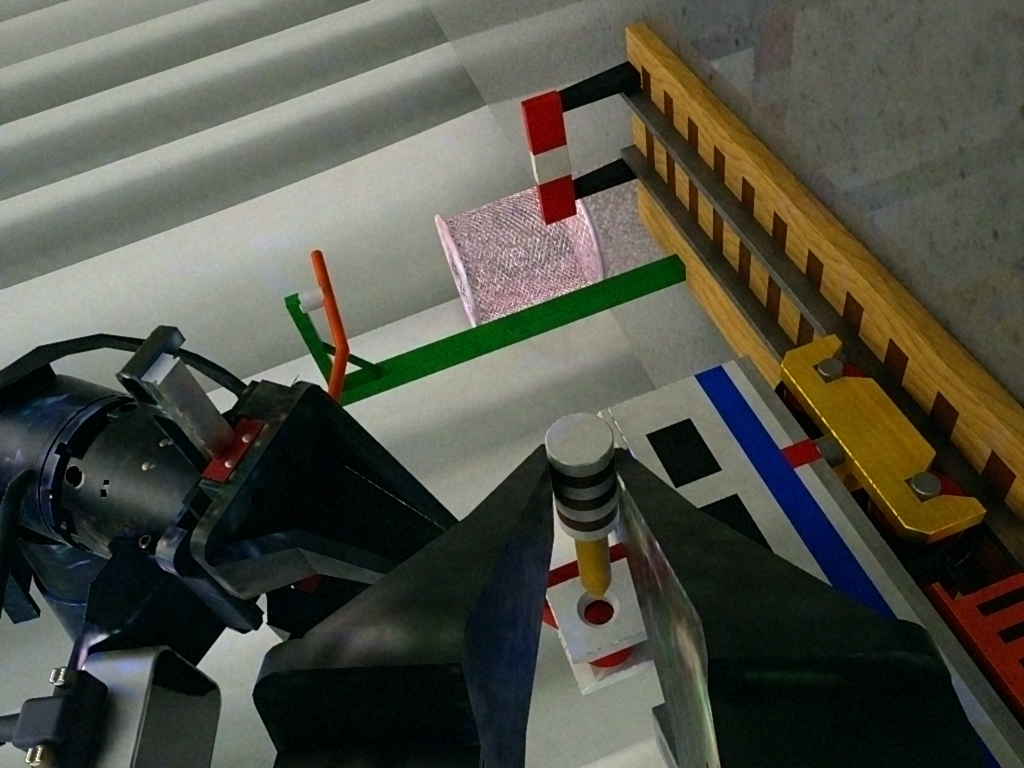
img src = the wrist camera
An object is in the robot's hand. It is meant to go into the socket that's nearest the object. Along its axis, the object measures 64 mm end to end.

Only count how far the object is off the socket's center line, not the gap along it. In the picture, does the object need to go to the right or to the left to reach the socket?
It needs to go to the left.
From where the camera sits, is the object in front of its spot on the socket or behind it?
in front
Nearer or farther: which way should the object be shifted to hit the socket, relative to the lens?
Farther
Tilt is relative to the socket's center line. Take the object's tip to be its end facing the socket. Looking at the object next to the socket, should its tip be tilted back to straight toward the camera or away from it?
Its tip should be tilted back away from the camera.
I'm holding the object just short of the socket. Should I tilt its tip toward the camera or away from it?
Away from the camera.
